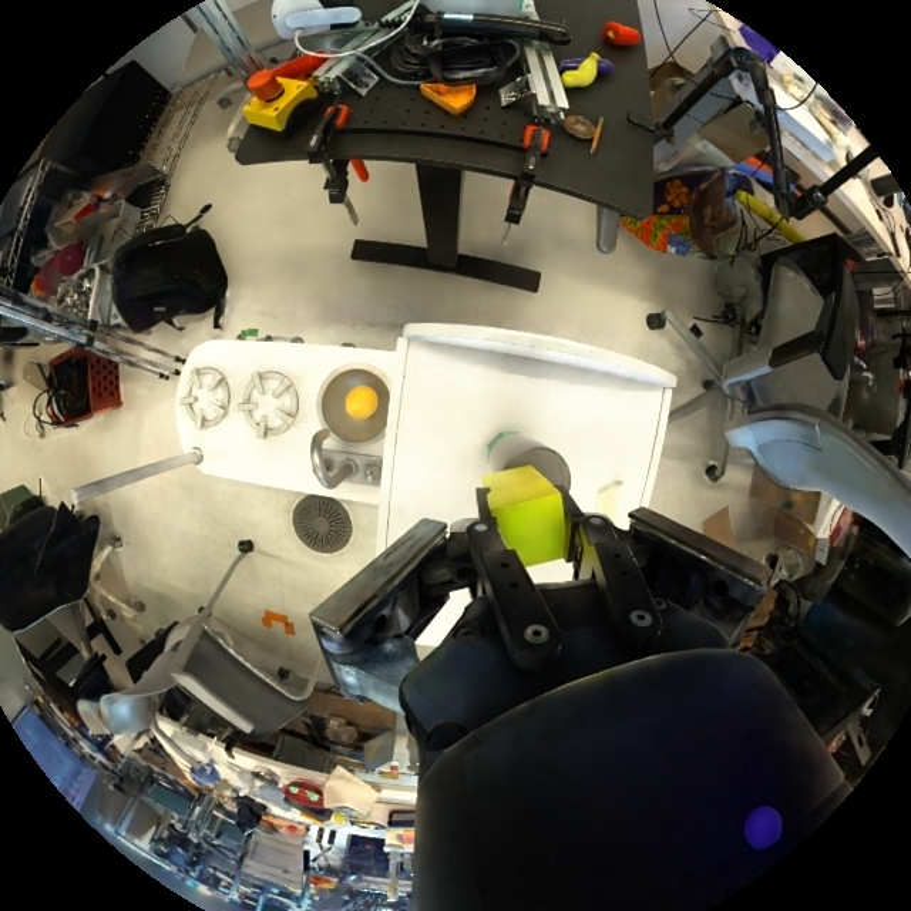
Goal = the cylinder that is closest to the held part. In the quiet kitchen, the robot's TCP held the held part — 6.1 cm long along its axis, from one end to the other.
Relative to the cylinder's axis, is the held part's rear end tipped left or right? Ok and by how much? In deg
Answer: 1° left

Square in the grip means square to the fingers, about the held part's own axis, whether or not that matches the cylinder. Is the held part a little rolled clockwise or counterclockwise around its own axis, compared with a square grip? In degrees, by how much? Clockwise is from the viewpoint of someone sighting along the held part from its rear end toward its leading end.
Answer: 11° counterclockwise

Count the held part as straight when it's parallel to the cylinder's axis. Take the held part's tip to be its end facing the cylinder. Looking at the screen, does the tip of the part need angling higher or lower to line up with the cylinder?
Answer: Higher

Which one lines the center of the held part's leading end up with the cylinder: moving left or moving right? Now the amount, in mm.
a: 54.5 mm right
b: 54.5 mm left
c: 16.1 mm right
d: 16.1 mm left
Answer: c

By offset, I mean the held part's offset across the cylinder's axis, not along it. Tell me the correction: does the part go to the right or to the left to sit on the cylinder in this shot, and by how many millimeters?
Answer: To the right, 16.1 millimeters

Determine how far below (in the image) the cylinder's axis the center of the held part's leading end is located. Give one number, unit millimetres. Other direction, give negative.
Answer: 4.8

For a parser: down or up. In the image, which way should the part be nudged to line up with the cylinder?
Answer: up
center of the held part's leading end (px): (510, 494)
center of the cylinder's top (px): (536, 484)
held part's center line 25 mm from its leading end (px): (517, 508)
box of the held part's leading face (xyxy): [480, 464, 539, 524]
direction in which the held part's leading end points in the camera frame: [0.00, -0.16, 0.99]
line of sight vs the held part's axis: 18°
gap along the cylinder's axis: 3.5 mm
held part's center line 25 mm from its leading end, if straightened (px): (518, 509)
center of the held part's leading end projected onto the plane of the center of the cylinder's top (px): (509, 493)
